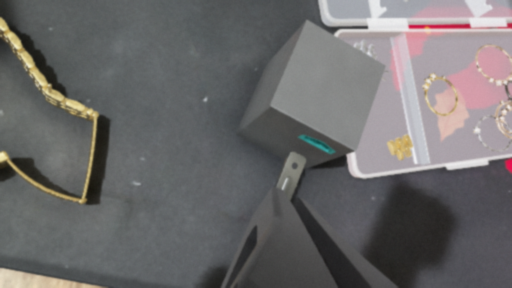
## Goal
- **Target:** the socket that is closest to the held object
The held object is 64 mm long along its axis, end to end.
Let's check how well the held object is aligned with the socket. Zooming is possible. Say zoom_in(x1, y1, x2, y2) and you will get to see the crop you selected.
zoom_in(250, 90, 350, 190)
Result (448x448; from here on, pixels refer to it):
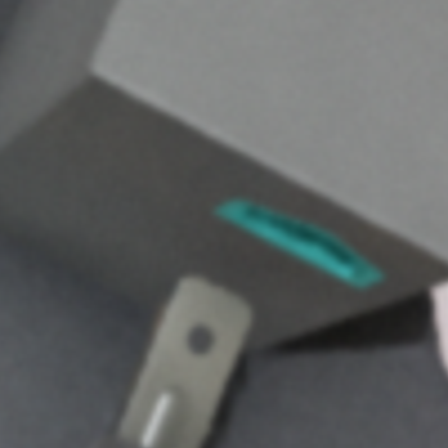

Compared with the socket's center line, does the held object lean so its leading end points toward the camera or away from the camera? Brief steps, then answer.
If it were straight, the held object would be seen about 71° from end-on
It's seen about 79° from end-on
Its tail end leans 79 - 71 = 8° away from the camera, so its leading end points toward the camera
Answer: toward

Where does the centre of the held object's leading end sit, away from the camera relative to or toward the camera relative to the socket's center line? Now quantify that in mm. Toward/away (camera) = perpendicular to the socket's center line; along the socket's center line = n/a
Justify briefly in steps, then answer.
Leading end at (217, 287), socket at (305, 241)
Gap along the axis ≈ 6.0 mm
Pushed straight in, it lands at (245, 217)
Its miss has a component of 1.2 px toward the camera
Scale that way ≈ 4.8 px/mm
Offset = 1.2 / 4.8 = 0.2 mm
Answer: toward, 0.2 mm

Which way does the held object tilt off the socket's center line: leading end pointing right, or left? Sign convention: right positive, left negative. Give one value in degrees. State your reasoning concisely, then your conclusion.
Leading end at (217, 287)
10 mm back along its center line: (167, 412)
If it were straight, that would be at (169, 409)
The difference has a component of 1.6 px left
At about 13.83 px/mm, that's 1.6 / 13.83 = 0.1 mm
Its tail end leans asin(0.1 / 10) = 1° that way, so its leading end points right
Answer: 1

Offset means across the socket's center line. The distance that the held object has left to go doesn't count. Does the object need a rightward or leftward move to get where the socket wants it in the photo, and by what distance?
Rightward, 4.8 mm
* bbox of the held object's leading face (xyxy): [176, 268, 258, 306]
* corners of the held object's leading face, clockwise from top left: (176, 268), (184, 268), (258, 306), (250, 306)
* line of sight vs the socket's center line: 69°
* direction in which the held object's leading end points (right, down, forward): [0.38, -0.91, 0.18]
